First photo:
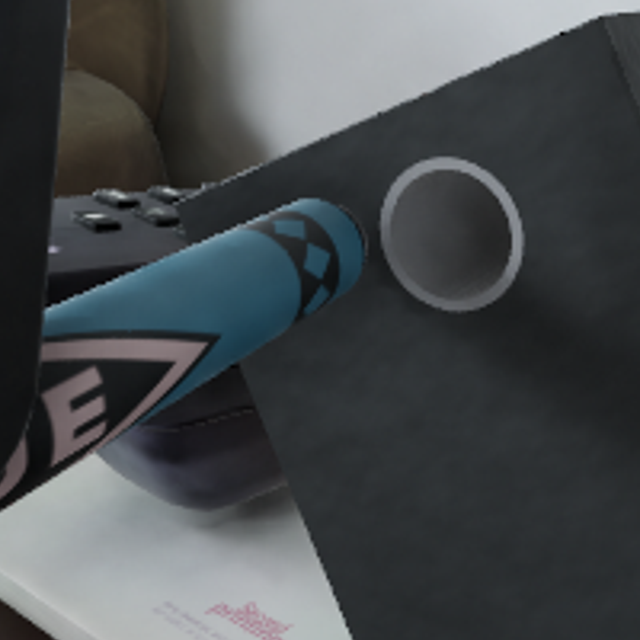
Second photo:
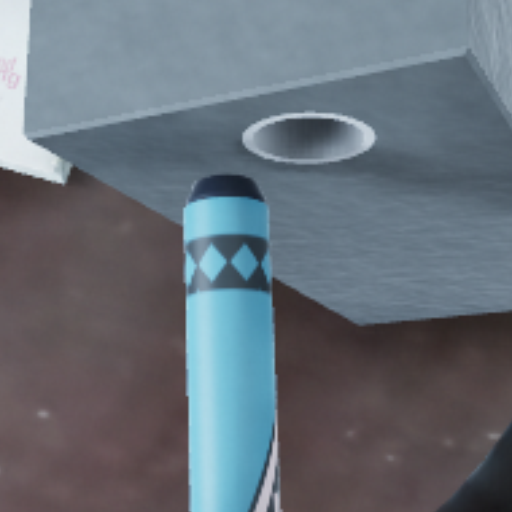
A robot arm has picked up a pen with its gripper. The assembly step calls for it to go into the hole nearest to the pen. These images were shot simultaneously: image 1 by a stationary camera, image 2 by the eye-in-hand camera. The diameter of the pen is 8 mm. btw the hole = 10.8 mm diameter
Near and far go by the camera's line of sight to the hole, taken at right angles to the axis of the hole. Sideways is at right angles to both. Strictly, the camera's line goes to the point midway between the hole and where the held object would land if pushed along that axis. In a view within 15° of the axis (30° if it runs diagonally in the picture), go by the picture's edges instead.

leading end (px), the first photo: [337, 239]
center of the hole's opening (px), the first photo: [450, 235]
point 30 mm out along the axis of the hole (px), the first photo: [196, 367]
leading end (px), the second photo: [225, 178]
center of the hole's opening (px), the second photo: [308, 139]
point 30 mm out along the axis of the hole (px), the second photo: [311, 454]
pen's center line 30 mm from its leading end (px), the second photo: [235, 499]
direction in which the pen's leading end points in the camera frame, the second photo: [-0.04, -0.98, 0.21]
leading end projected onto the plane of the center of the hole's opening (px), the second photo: [225, 140]
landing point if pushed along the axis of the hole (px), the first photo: [363, 228]
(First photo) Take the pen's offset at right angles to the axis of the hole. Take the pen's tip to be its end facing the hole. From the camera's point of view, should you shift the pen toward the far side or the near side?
The near side
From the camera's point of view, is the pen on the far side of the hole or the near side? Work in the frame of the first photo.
The far side
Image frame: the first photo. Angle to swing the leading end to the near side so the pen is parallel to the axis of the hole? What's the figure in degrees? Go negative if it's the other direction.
1
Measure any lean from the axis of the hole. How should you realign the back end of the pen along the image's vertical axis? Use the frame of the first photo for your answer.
Tilt it up
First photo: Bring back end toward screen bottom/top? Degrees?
Toward screen top, 3°
